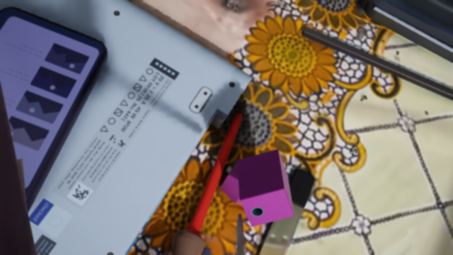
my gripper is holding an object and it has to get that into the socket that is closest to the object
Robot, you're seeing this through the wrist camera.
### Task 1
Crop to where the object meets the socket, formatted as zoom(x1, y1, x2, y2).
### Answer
zoom(200, 155, 300, 255)
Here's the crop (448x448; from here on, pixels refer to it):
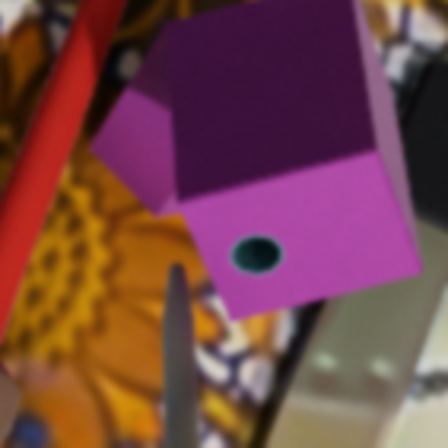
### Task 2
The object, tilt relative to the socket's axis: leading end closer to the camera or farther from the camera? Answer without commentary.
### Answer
Farther
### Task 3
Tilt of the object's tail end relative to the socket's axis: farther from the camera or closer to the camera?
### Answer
Closer
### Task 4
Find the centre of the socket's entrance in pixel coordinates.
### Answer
(257, 254)
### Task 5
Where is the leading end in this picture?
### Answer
(176, 264)
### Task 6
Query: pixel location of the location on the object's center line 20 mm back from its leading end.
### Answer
(180, 365)
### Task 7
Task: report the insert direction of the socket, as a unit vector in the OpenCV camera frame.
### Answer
[-0.02, -0.57, 0.82]
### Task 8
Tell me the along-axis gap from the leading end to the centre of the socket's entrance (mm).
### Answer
1.0 mm
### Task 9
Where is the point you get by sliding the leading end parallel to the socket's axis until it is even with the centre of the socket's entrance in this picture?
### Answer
(176, 258)
